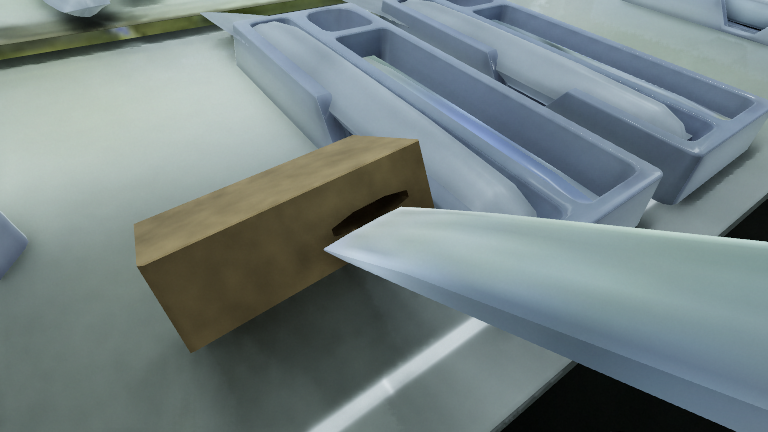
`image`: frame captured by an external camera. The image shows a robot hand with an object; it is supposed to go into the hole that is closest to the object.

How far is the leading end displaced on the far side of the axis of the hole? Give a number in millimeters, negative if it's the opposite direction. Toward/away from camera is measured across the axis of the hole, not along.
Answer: -4.5

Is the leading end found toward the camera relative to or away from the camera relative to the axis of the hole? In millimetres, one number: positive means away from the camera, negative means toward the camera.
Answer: -4.5

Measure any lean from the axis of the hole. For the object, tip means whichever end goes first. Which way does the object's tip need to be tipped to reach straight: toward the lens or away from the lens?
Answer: Toward the lens, by 4°.

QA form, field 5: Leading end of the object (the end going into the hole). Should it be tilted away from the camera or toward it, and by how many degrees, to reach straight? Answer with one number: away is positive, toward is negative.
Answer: -4°

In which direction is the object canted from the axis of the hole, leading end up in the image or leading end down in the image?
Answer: Down

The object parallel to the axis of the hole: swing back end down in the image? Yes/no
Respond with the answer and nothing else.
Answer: Yes
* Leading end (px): (364, 227)
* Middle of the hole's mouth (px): (372, 212)
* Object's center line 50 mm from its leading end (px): (580, 278)
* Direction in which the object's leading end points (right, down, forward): [-0.52, -0.09, 0.85]
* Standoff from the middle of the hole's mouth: 6.2 mm
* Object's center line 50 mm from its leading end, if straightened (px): (583, 325)
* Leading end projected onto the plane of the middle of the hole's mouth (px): (351, 221)
